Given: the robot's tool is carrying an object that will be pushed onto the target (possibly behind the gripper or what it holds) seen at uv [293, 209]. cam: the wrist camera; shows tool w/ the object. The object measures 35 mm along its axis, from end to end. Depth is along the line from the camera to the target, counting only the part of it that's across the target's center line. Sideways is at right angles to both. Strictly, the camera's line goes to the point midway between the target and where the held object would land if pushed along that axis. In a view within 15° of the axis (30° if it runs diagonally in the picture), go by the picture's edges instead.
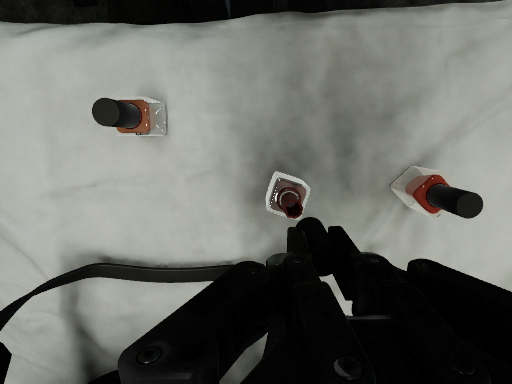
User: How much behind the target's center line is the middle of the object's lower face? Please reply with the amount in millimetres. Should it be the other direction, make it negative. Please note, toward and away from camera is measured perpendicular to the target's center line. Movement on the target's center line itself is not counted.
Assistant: +10
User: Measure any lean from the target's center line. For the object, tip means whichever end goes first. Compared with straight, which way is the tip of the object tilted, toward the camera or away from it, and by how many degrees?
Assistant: Toward the camera, 8°
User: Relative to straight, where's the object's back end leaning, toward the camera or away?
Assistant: It's leaning away from the camera.
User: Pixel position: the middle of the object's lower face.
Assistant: [309, 230]
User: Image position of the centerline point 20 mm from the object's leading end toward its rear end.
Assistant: [316, 246]
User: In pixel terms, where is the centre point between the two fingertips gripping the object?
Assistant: [313, 243]
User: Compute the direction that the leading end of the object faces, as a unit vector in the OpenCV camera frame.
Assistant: [-0.03, -0.31, 0.95]
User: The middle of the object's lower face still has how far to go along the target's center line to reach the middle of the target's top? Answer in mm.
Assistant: Hard to tell from nearly end-on: about 10 to 31 mm. A look from the side would help.
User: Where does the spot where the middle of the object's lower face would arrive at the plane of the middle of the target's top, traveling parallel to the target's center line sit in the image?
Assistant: [304, 220]
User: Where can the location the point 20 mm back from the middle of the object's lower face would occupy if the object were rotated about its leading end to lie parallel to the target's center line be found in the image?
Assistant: [315, 241]
